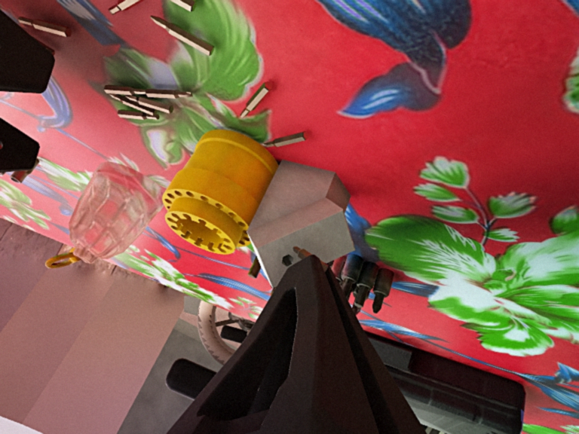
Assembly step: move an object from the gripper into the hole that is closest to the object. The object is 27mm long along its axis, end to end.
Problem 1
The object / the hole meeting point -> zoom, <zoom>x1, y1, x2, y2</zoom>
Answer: <zoom>240, 200, 340, 300</zoom>
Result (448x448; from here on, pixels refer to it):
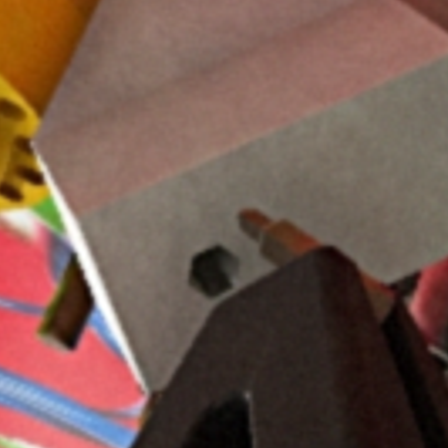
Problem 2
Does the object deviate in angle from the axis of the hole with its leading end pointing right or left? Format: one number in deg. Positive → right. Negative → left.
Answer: -6
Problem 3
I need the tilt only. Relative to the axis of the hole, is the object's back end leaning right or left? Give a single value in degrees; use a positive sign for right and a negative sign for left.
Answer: +6
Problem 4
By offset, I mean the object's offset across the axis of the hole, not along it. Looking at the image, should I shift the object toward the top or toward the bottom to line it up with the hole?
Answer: Shift it toward the bottom of the image.
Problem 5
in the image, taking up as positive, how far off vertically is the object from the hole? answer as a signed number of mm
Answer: +7.7 mm
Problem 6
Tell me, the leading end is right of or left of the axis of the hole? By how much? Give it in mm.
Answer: 1.4 mm right
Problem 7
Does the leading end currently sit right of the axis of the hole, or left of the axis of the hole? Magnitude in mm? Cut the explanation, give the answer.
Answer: 1.4 mm right
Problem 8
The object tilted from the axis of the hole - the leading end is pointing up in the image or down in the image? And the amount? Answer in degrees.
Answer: 4 degrees down
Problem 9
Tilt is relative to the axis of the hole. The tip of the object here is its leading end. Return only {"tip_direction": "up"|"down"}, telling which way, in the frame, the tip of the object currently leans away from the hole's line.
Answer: {"tip_direction": "down"}
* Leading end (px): [241, 215]
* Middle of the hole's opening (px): [214, 272]
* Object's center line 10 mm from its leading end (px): [285, 246]
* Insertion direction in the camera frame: [-0.28, -0.30, 0.91]
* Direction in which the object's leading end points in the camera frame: [-0.39, -0.21, 0.90]
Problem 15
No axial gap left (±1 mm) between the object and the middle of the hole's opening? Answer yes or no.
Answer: No
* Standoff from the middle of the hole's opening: 4.7 mm
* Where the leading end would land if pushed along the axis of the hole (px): [227, 197]
